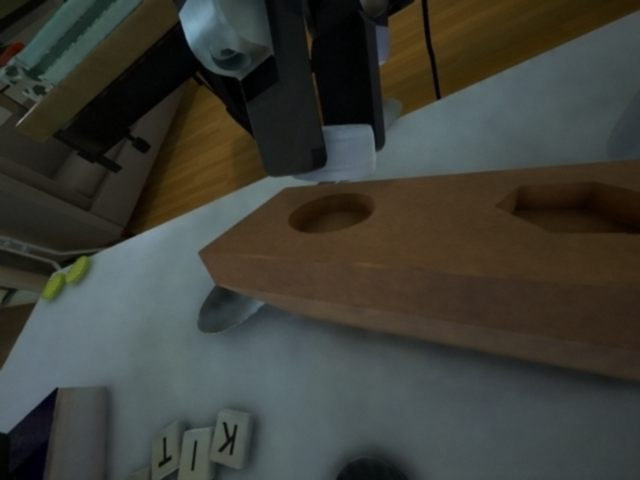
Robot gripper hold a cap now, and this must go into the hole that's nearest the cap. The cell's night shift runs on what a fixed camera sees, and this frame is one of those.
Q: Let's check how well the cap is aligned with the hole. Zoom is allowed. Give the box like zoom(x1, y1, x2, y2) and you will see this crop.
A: zoom(270, 100, 430, 260)
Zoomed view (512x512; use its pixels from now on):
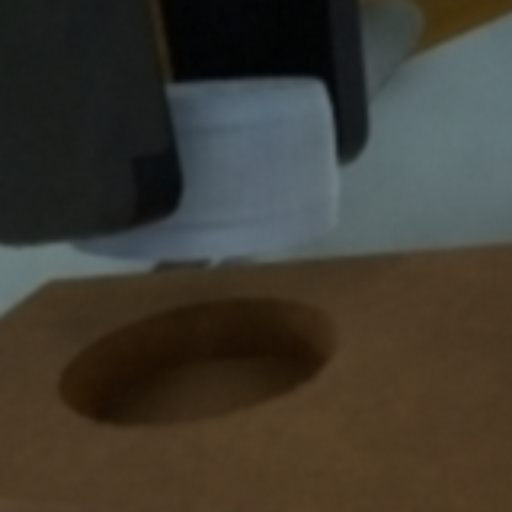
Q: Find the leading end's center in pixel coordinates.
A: (199, 226)
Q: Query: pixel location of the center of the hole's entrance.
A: (195, 353)
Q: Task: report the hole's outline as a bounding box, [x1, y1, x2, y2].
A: [57, 298, 340, 425]
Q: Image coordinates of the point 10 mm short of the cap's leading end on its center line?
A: (194, 122)
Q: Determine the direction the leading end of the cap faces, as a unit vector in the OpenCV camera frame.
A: [0.07, 0.88, 0.47]
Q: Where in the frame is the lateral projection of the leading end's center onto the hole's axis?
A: (173, 246)
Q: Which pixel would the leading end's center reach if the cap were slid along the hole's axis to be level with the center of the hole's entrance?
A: (218, 328)
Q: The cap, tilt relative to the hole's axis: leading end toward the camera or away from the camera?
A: toward
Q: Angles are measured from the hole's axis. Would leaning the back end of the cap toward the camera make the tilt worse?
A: No
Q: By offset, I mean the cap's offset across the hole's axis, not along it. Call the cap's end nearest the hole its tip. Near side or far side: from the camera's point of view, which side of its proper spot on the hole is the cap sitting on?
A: Far side
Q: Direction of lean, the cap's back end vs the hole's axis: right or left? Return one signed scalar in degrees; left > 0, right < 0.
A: -8
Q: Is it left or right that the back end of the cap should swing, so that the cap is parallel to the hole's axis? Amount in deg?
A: left, 8 deg
